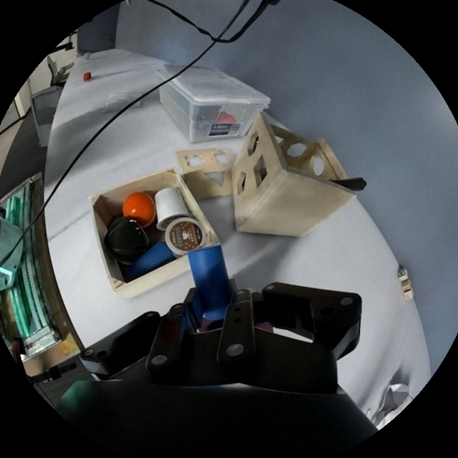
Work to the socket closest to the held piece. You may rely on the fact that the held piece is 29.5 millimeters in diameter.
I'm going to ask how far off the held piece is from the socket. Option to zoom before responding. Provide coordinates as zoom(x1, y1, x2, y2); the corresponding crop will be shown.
zoom(170, 230, 290, 350)
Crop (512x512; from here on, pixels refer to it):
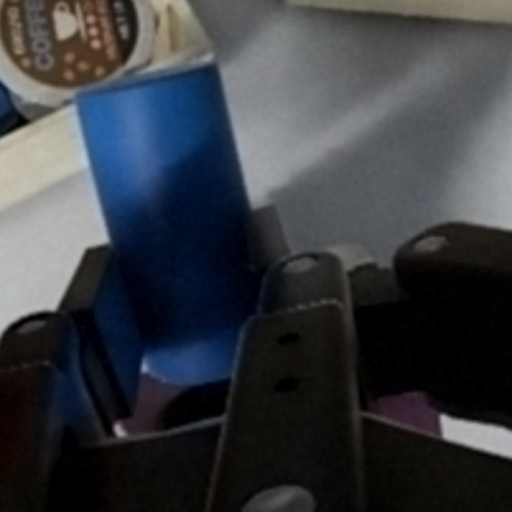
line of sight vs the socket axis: 60°
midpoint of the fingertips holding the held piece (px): [194, 272]
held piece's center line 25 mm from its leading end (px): [185, 243]
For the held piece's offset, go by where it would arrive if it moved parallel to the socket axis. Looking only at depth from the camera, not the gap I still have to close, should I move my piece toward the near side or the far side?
Toward the near side.
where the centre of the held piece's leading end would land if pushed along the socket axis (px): [228, 403]
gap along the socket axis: 13 mm
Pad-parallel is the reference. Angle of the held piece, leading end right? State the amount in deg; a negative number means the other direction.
-2
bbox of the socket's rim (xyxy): [162, 372, 301, 447]
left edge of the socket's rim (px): [161, 423]
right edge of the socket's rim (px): [299, 388]
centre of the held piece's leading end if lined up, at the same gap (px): [216, 354]
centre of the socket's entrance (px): [231, 407]
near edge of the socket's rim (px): [241, 442]
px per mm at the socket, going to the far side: 2.2
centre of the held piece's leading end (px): [213, 351]
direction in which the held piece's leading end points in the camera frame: [0.22, 0.98, -0.01]
